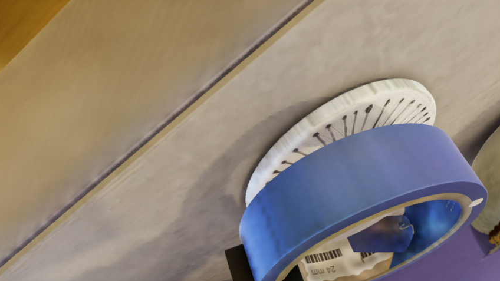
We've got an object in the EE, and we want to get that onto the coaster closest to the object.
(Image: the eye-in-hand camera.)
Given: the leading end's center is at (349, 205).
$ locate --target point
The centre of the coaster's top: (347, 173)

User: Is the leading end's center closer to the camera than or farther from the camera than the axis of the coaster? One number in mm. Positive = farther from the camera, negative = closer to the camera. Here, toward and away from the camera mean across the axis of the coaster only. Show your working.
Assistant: Leading end at (349, 205), coaster at (347, 173)
Gap along the axis ≈ 21.0 mm
Pushed straight on, it lands at (324, 167)
Its miss has a component of 17.6 px closer to the camera
Scale that way ≈ 0.87 px/mm
Offset = 17.6 / 0.87 = 20.2 mm
Answer: -20.2
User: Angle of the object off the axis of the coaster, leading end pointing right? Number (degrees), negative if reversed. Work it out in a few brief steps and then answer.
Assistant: Leading end at (349, 205)
20 mm back along its center line: (368, 246)
If it were straight, that would be at (374, 244)
The difference has a component of 5.6 px left
At about 2.49 px/mm, that's 5.6 / 2.49 = 2.2 mm
Its rear end leans asin(2.2 / 20) = 6° that way, so its leading end points right
Answer: +6
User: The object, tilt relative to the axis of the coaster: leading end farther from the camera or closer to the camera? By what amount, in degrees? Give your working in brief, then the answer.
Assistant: If it were straight, the object would be seen about 72° from end-on
It's seen about 66° from end-on
Its rear end leans 72 - 66 = 6° closer to the camera, so its leading end points farther from the camera
Answer: 6 degrees farther
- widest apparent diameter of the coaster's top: 218 px
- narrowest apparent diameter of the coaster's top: 86 px
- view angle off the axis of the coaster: 67 degrees
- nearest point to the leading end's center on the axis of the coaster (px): (370, 207)
